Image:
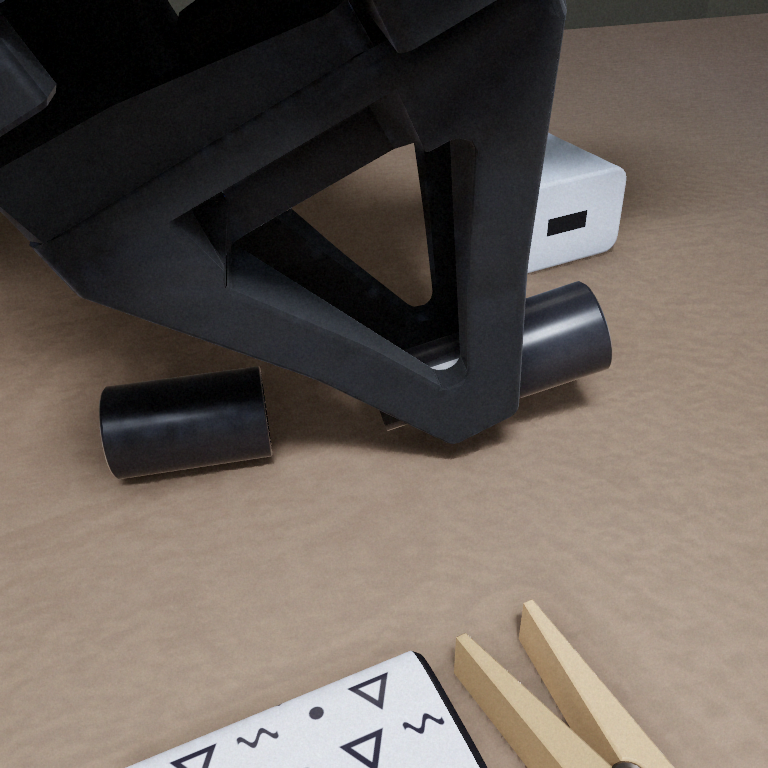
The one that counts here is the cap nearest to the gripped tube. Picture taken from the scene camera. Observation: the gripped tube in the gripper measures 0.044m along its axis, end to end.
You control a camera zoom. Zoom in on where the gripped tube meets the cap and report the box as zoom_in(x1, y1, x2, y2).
zoom_in(120, 150, 560, 590)
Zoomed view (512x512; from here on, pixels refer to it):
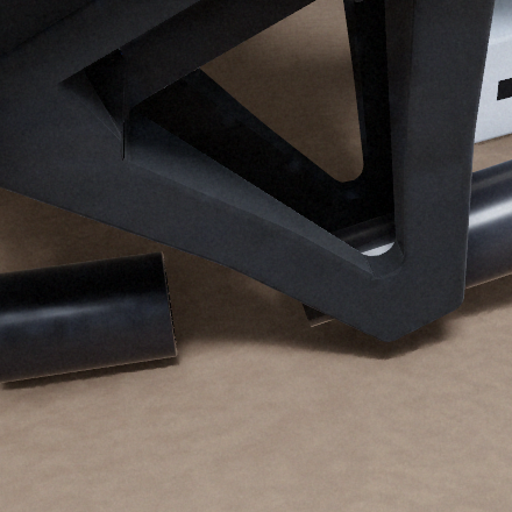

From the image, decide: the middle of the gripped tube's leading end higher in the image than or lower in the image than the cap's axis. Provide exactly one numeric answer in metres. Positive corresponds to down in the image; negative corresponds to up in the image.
+0.0004

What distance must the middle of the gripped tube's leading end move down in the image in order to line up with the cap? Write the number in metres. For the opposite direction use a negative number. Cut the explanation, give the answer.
-0.0004

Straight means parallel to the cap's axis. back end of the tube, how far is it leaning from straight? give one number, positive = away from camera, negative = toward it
-9°

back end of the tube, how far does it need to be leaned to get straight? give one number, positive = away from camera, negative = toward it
+9°

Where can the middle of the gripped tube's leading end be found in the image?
(298, 287)

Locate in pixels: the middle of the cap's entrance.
(170, 303)

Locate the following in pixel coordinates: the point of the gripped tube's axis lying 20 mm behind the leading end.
(414, 248)

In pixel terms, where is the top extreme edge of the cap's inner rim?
(163, 257)

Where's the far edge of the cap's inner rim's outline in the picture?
(170, 303)

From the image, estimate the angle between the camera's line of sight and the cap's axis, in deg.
89

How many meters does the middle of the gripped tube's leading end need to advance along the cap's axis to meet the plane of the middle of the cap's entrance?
0.0209 m

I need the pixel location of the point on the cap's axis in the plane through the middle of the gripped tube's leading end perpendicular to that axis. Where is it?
(294, 285)

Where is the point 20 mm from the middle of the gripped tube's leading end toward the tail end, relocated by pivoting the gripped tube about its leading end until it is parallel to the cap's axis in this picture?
(416, 270)
